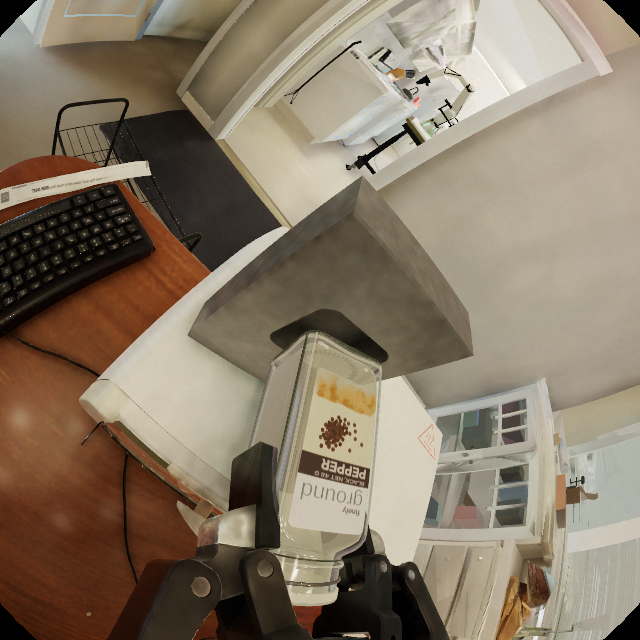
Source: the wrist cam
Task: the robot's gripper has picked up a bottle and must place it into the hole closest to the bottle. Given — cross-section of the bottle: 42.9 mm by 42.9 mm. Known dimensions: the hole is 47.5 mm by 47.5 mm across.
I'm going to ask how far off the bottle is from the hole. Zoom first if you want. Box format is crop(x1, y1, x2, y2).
crop(140, 270, 510, 640)
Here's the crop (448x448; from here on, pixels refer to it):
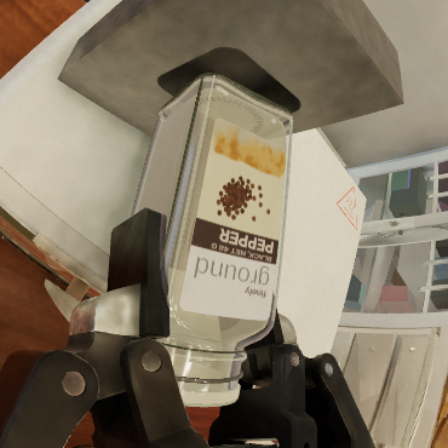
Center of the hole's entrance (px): (227, 94)
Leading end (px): (225, 111)
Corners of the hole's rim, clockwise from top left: (149, 80), (230, 40), (309, 108), (226, 130)
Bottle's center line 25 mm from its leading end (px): (214, 169)
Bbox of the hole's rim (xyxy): [149, 40, 309, 130]
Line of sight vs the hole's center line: 58°
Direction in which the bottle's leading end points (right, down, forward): [0.16, -0.76, 0.63]
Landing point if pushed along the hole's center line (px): (228, 95)
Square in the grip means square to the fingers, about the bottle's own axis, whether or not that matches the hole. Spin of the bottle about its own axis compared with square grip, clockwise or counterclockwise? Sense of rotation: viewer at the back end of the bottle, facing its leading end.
Counterclockwise
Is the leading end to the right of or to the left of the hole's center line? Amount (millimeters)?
0.4 mm right
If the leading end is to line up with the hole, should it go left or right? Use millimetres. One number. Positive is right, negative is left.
-0.4
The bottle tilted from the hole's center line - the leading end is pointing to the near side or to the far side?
Far side
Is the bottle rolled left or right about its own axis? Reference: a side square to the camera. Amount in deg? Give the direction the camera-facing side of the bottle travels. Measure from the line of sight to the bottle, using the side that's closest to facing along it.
29° right
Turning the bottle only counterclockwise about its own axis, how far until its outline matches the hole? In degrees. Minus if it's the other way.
-12
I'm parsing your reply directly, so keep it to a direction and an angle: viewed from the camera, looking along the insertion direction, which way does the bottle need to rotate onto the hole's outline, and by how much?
clockwise 12°
